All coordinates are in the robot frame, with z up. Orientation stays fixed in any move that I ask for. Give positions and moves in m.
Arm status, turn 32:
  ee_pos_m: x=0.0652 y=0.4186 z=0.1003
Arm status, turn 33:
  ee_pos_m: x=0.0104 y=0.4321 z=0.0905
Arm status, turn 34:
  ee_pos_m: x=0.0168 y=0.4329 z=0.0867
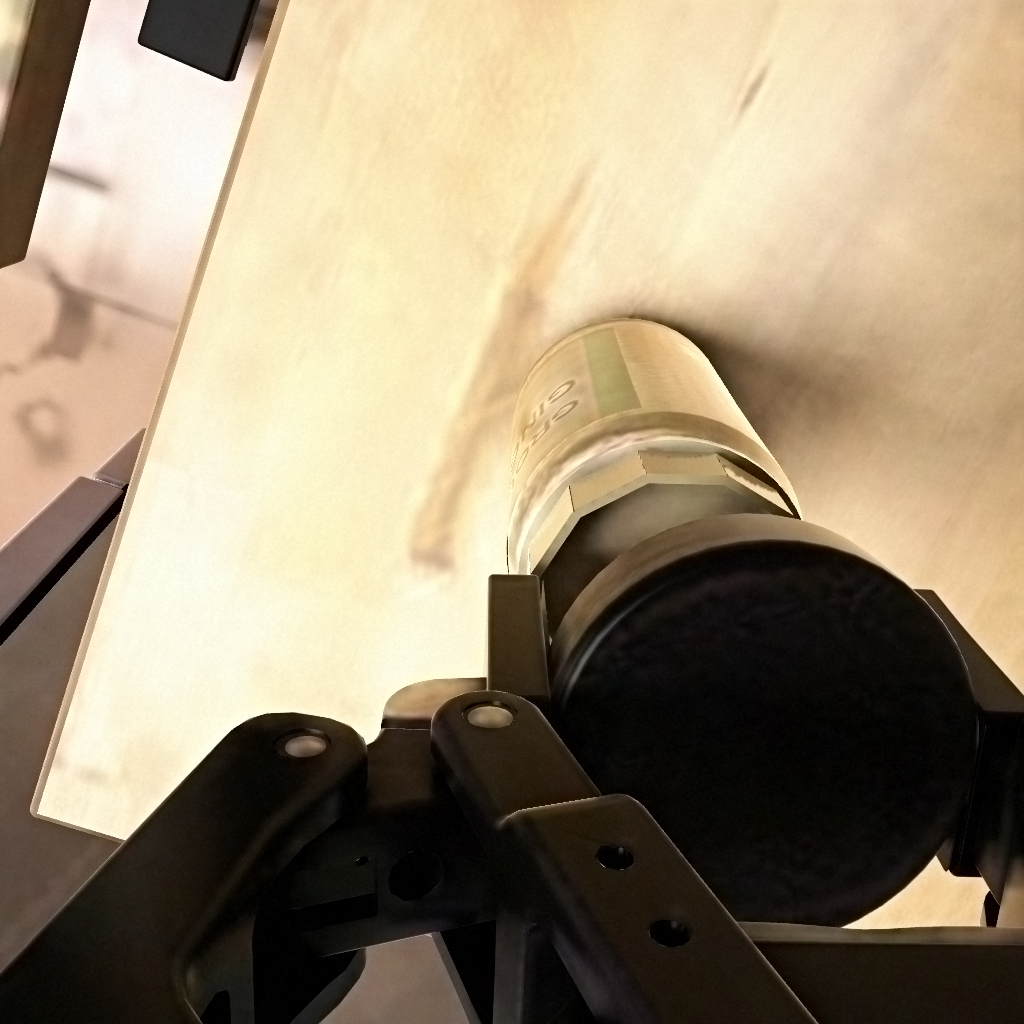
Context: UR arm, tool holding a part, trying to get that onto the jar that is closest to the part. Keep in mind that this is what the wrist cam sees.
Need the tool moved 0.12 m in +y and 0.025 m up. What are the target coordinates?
x=0.0168 y=0.5529 z=0.1117

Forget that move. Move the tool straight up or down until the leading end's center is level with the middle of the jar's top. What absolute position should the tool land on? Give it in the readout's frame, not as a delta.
x=0.0168 y=0.4329 z=0.0613
